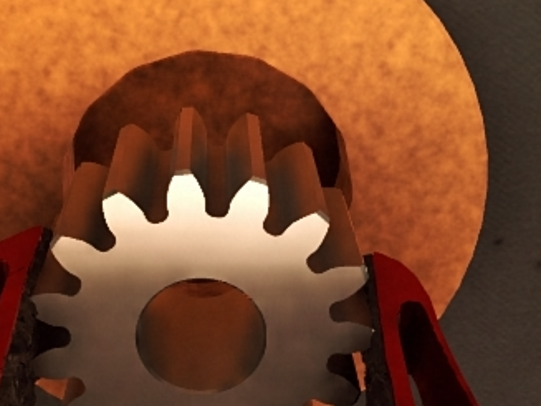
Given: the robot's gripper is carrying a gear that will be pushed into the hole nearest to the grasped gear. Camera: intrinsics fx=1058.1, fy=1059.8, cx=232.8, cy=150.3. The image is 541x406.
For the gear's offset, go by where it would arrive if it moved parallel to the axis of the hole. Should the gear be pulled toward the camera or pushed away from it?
pulled
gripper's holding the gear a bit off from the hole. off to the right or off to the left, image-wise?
to the left
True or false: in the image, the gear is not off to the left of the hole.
False
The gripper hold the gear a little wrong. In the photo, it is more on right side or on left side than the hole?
Left side
